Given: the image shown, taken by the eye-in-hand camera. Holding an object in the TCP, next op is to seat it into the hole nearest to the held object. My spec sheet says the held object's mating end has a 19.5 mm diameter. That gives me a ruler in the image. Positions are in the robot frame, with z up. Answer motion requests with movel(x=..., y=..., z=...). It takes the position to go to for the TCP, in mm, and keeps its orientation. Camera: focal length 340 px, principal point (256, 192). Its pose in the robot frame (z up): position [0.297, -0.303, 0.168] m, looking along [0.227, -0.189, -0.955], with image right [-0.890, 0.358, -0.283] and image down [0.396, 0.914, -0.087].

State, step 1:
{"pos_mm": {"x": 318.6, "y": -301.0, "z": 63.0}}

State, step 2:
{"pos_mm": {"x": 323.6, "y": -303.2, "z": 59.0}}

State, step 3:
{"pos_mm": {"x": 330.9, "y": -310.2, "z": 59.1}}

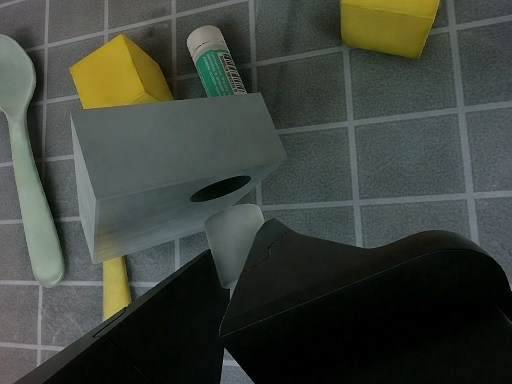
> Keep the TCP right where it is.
movel(x=330.9, y=-310.2, z=59.1)

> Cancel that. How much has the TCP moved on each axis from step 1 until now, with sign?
{"x": 12.3, "y": -9.2, "z": -3.9}
